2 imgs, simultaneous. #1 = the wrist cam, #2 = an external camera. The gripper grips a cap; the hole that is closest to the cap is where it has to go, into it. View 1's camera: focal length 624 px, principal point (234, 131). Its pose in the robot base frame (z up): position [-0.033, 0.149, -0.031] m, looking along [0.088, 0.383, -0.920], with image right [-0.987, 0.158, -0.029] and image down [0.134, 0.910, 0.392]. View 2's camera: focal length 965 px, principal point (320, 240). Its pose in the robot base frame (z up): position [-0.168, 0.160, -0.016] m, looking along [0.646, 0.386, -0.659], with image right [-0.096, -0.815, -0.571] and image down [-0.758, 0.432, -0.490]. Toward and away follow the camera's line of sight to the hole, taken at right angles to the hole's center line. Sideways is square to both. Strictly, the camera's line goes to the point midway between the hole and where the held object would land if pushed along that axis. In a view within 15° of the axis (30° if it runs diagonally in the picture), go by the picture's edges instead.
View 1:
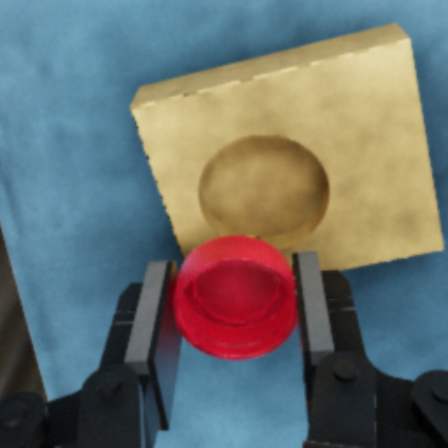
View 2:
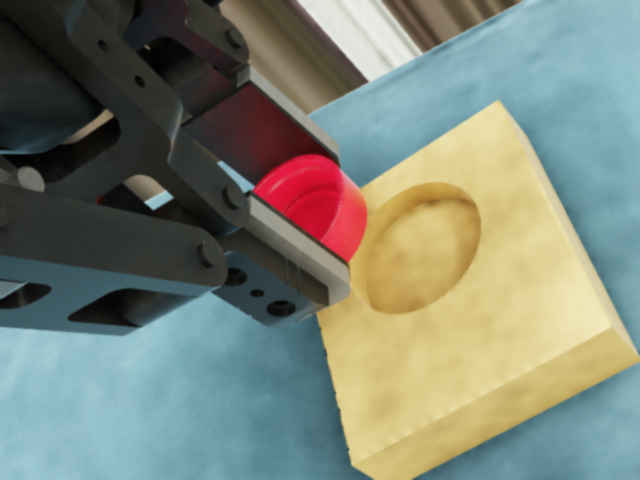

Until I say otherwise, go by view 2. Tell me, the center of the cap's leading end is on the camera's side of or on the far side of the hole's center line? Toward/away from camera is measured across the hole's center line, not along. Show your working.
View 2: leading end at (316, 236), hole at (413, 246)
View 1: leading end at (236, 282), hole at (263, 195)
Let g be the gap along the axis, d the offset away from view 2's camera, and s the offset downward in view 2
s ≈ 13.9 mm
In view 2 it looks 19.0 mm out along the axis: 0.7 g + 0.71 d - 0.03 s = 19.0
In view 1 it looks -8.2 mm across the axis (right is positive): -0.82 d + 0.58 s = -8.2
Solving: g = 7.6 mm, d = 19.8 mm
Final answer: far side
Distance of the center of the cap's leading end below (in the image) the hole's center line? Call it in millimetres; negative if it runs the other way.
13.9
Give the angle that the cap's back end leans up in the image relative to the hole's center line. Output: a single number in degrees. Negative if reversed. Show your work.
Leading end at (316, 236)
10 mm back along its center line: (291, 216)
If it were straight, that would be at (292, 215)
The difference has a component of 0.9 px down in the image
At about 4.15 px/mm, that's 0.9 / 4.15 = 0.2 mm
Its back end leans asin(0.2 / 10) = 1° that way, so its leading end points up in the image
Final answer: -1
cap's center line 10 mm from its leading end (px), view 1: (235, 306)
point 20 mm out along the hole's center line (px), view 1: (264, 235)
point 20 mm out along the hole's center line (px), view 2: (367, 202)
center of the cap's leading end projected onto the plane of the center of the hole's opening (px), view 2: (332, 250)
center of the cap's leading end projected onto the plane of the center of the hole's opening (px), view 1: (236, 266)
